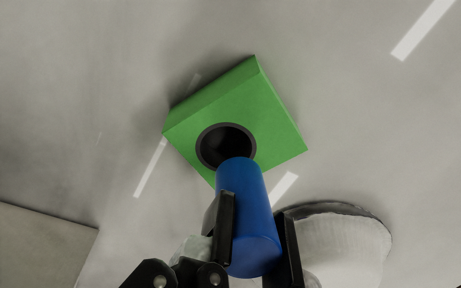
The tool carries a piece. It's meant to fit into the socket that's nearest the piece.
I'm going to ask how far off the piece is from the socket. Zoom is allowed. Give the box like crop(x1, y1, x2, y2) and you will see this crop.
crop(100, 48, 340, 288)
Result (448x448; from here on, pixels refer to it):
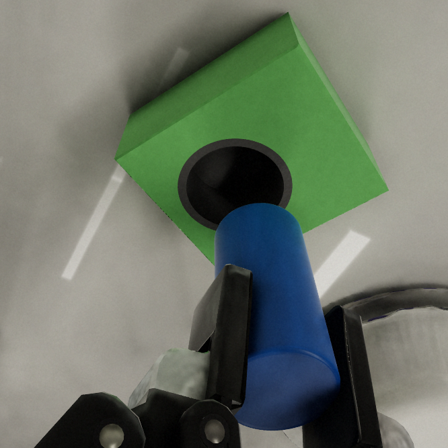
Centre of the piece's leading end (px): (258, 238)
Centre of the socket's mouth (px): (235, 188)
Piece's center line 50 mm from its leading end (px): (273, 356)
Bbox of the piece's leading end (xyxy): [214, 201, 301, 272]
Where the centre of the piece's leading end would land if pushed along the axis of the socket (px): (255, 204)
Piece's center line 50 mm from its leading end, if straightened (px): (267, 364)

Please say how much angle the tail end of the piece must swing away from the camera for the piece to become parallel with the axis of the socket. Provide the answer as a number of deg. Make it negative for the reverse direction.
3.4

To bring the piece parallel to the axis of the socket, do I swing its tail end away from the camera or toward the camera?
Away

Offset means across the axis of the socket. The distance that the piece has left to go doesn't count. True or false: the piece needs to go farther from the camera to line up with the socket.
False

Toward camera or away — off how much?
7.5 mm away from the camera.

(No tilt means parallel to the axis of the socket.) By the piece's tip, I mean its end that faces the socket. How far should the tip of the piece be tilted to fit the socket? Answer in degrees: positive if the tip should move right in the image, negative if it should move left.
+1.9°

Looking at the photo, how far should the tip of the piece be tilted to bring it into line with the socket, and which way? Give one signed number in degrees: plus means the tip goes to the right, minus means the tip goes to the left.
1.9°
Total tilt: 3.9°
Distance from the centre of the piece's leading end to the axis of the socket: 0.0104 m
